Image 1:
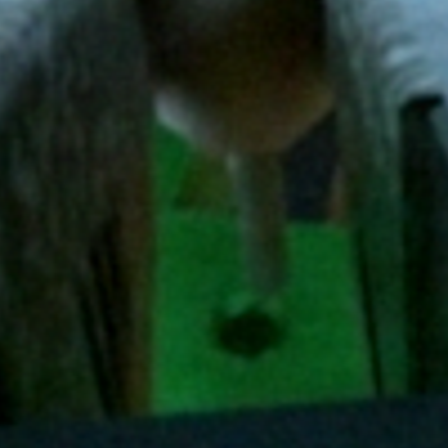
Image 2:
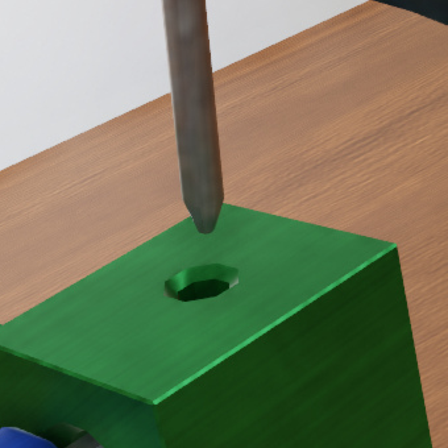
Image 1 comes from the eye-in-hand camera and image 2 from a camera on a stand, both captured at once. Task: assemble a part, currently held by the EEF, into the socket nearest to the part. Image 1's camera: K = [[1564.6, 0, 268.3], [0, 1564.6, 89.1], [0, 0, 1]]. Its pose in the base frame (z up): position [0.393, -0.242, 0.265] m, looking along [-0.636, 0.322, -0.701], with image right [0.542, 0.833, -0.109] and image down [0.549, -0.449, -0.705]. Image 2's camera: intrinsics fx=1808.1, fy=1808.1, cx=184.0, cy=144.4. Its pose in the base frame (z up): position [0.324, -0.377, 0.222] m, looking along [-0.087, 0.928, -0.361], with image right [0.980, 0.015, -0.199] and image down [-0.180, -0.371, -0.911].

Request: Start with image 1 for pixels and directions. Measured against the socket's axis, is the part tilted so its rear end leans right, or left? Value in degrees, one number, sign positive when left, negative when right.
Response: -1
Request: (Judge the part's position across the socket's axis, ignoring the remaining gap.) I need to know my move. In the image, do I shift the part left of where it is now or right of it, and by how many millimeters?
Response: Left of it, 2.9 mm
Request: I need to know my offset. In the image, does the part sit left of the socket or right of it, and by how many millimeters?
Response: Right of it, 2.9 mm
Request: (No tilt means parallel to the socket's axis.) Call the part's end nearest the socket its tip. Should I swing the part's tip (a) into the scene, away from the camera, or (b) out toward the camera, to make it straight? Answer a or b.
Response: b
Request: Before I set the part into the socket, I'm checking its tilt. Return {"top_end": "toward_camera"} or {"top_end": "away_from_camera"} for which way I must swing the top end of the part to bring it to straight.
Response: {"top_end": "away_from_camera"}
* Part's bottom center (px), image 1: (272, 295)
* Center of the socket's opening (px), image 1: (248, 326)
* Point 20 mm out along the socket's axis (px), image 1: (221, 194)
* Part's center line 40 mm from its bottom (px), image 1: (236, 21)
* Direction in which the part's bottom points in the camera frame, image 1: [0.07, 0.63, 0.77]
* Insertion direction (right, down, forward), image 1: [0.11, 0.70, 0.70]
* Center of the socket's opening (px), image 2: (201, 282)
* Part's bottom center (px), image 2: (206, 231)
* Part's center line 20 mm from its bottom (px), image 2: (188, 56)
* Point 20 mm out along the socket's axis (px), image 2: (162, 108)
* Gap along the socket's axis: 4.5 mm
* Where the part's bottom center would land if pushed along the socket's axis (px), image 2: (214, 269)
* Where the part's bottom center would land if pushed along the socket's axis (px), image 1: (277, 323)
